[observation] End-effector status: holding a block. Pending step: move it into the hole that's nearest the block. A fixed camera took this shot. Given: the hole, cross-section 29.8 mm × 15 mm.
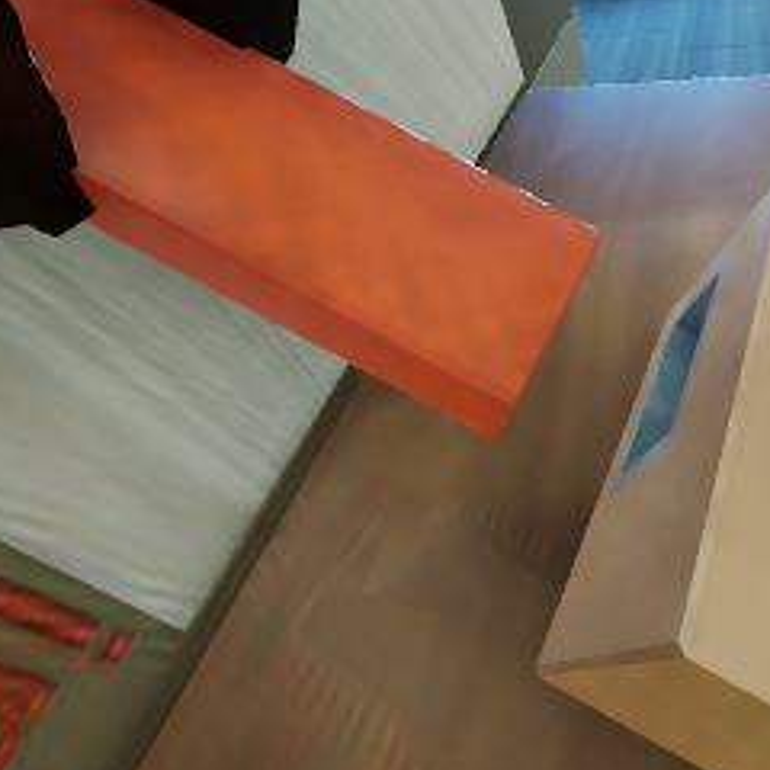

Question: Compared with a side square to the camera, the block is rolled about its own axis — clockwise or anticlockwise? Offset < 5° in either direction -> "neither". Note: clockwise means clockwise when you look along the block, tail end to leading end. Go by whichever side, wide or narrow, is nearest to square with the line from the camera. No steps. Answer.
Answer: anticlockwise
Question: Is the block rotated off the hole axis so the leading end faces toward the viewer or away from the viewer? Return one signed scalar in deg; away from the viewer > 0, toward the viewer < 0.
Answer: 1
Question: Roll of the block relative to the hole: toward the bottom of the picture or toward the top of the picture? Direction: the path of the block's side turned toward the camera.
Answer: down
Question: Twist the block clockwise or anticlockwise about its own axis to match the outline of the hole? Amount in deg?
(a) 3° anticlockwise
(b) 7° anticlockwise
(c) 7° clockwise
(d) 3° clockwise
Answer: b
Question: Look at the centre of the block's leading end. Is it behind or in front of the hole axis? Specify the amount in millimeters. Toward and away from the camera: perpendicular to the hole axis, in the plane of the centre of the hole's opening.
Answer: 7 mm in front
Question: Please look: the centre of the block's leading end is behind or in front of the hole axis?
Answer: in front
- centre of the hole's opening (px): (672,368)
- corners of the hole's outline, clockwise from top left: (720,269), (670,432), (620,474), (674,324)
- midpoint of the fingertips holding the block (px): (107,117)
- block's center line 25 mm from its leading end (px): (383,246)
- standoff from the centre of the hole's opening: 18 mm
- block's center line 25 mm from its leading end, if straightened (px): (385,245)
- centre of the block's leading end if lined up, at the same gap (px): (564,310)
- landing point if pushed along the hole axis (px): (669,398)
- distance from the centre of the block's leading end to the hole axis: 8 mm
